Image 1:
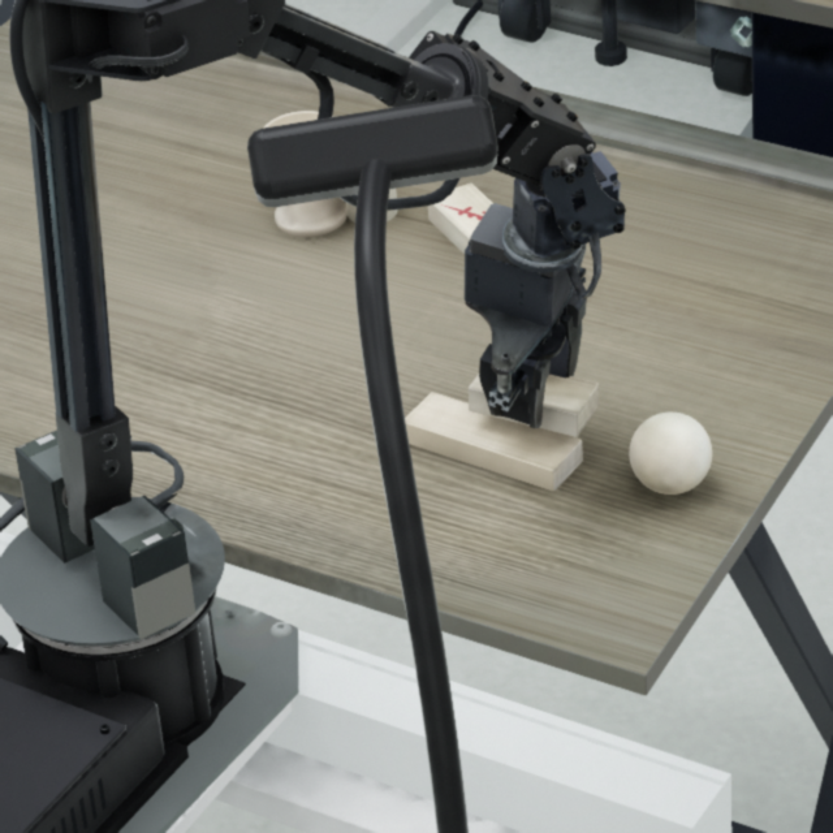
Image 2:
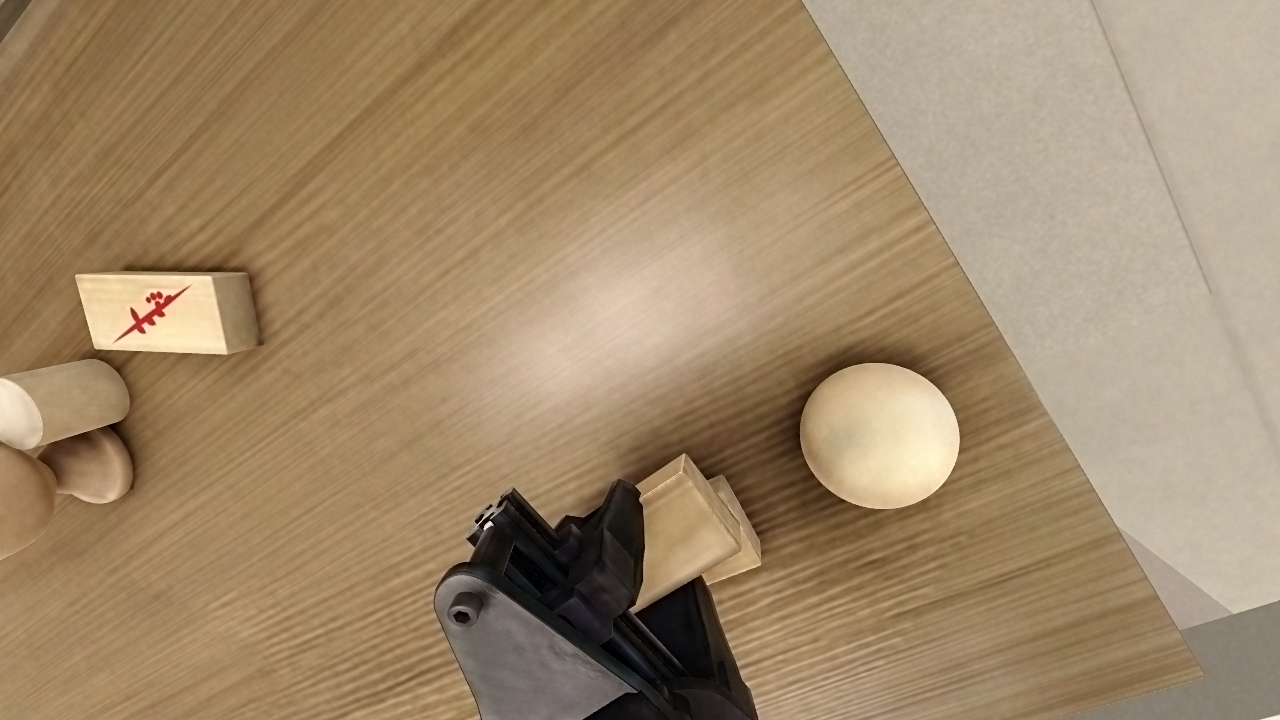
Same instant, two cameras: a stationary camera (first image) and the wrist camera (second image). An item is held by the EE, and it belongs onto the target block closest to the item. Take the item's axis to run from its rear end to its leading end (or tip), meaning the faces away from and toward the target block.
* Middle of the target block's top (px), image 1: x=491, y=430
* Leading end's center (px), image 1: x=533, y=408
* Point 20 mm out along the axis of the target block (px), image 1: x=489, y=398
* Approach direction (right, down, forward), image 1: [0.07, 0.80, 0.59]
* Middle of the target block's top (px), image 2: x=626, y=574
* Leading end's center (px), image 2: x=638, y=535
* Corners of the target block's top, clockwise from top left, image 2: x=504, y=582, x=721, y=491, x=764, y=565, x=545, y=646
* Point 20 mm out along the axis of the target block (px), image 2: x=614, y=614
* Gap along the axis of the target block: 8.8 mm
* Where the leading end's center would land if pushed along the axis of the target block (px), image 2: x=643, y=521
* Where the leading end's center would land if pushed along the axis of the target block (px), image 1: x=534, y=422
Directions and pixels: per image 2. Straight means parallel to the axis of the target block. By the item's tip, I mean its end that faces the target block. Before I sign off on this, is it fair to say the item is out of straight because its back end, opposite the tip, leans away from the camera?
No
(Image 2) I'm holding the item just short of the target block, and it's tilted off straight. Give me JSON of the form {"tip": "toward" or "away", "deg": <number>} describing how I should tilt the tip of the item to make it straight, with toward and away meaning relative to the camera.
{"tip": "toward", "deg": 2.3}
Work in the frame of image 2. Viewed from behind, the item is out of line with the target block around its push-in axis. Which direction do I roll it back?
Clockwise
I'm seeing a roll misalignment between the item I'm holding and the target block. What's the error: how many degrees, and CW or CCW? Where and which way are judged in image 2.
8.4° CCW
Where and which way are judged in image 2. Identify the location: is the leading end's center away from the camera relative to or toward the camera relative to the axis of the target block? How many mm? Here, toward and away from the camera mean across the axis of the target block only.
22.8 mm toward
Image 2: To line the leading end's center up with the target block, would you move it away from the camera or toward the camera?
Away
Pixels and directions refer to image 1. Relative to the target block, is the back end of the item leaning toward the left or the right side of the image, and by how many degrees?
Toward the right side, 2.4 degrees
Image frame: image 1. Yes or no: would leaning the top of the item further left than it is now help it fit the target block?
yes
